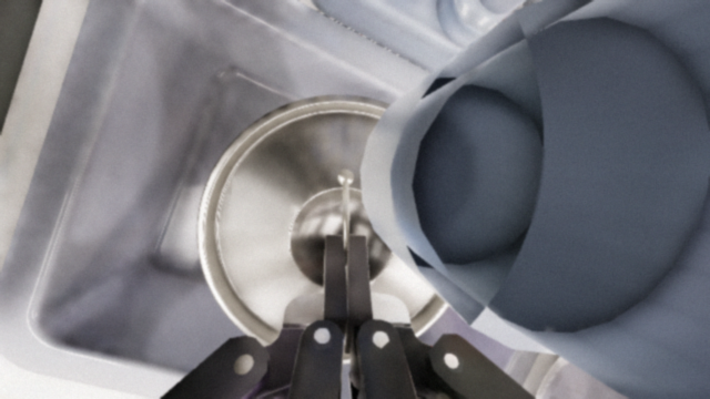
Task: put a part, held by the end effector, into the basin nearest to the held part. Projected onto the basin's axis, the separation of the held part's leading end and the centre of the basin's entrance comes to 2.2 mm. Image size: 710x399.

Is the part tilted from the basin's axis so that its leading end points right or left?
right
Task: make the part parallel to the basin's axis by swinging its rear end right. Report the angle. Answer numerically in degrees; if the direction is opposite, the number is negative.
3
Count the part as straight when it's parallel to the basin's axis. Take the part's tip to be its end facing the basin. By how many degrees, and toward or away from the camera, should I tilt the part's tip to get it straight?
2 degrees, toward the camera.
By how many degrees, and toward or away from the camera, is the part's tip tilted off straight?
2 degrees, away from the camera.
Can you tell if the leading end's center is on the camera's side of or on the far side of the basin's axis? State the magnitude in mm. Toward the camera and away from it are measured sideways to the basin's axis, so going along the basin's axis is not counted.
camera's side, 11.8 mm
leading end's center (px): [342, 234]
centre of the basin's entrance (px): [345, 256]
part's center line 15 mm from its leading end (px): [344, 244]
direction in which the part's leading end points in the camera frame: [-0.10, -0.15, 0.98]
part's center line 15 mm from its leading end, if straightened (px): [346, 244]
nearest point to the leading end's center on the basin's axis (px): [346, 258]
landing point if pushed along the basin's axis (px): [341, 232]
